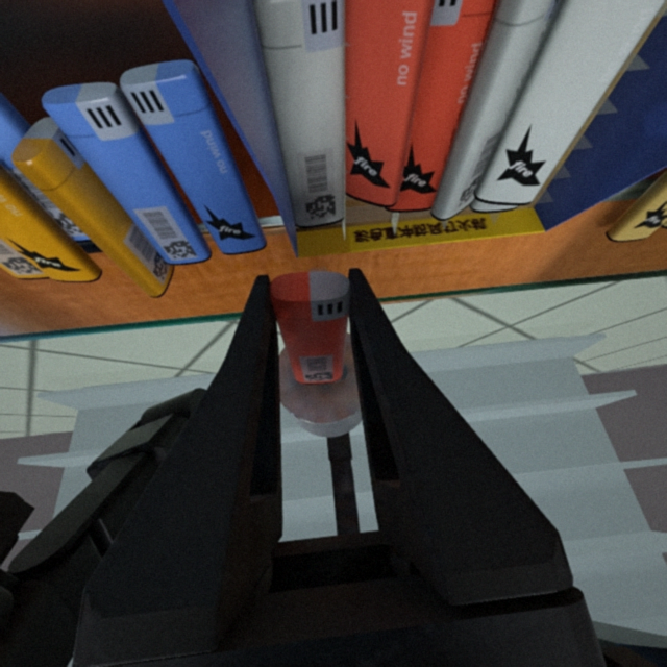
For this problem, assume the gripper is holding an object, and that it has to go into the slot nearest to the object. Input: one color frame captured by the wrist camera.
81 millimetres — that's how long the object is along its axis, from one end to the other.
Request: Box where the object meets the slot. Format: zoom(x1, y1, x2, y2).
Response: zoom(250, 240, 430, 420)
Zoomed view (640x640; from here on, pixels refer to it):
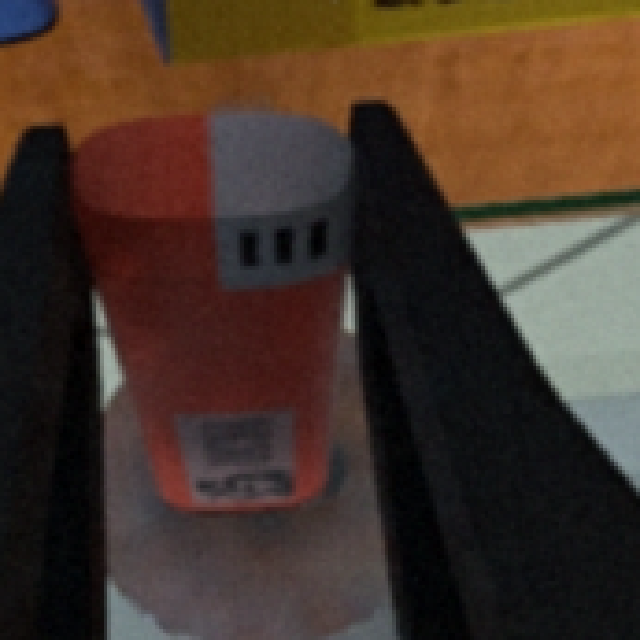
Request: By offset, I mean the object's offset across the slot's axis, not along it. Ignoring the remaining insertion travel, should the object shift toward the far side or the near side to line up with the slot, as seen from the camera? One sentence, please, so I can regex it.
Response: It should shift toward the far side.
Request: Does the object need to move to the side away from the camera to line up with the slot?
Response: Yes
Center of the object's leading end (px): (242, 476)
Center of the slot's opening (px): (261, 471)
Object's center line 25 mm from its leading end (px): (236, 412)
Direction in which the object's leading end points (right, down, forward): [-0.01, 0.44, 0.90]
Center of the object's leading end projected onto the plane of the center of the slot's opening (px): (246, 488)
